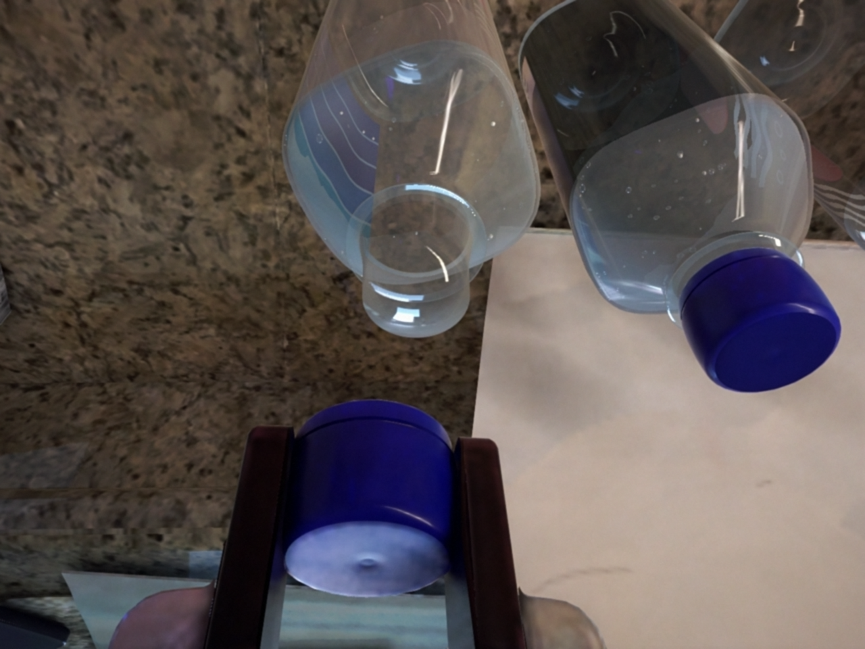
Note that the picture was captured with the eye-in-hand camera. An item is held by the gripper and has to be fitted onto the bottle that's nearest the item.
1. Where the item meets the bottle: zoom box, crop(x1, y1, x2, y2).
crop(130, 140, 580, 590)
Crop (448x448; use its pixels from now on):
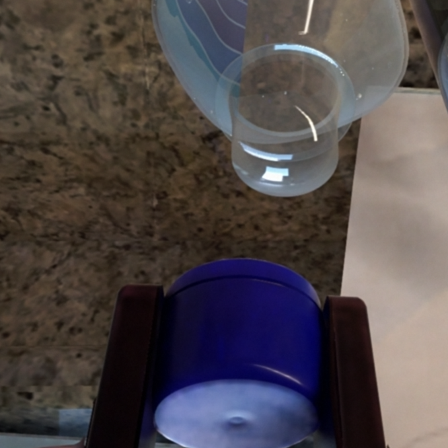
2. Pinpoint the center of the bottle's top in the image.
(284, 158)
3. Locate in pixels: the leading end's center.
(242, 305)
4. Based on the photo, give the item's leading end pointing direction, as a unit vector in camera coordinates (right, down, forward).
[-0.03, -0.68, 0.73]
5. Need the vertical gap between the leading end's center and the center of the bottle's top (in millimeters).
30.8 mm
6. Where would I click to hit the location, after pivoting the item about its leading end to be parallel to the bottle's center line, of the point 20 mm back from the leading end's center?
(236, 410)
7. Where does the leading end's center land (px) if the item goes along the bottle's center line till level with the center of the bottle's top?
(249, 190)
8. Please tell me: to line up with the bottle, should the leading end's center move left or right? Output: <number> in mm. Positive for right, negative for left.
+7.5
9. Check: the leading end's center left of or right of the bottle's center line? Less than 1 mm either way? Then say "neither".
left
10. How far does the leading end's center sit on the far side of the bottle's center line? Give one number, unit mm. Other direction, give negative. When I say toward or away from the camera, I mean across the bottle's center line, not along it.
+9.7
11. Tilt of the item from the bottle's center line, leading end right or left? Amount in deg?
0°
